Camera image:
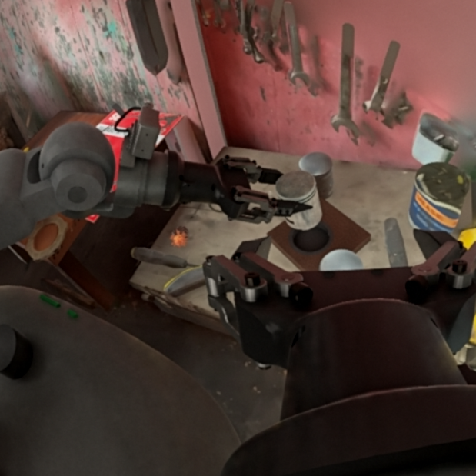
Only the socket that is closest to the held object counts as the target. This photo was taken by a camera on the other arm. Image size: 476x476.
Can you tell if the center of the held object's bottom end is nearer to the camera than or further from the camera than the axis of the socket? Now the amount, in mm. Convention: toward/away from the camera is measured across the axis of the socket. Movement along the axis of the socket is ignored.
Further, 14.7 mm
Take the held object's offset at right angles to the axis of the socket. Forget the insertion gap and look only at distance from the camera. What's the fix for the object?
Move it toward the camera.
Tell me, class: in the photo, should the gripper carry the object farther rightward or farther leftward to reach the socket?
It should carry it farther rightward.
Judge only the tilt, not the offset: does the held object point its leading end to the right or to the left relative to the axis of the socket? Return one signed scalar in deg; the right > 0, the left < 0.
4.3
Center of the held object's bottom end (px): [303, 215]
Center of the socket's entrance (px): [310, 236]
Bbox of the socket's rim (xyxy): [292, 221, 329, 252]
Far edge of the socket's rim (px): [308, 221]
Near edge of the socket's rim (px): [313, 251]
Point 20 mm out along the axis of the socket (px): [309, 228]
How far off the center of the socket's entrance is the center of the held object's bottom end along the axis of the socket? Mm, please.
Can't tell exactly at this size: probably 18 to 72 mm. A closer look would help.
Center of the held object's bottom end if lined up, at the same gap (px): [308, 222]
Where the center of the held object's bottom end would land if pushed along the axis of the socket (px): [305, 229]
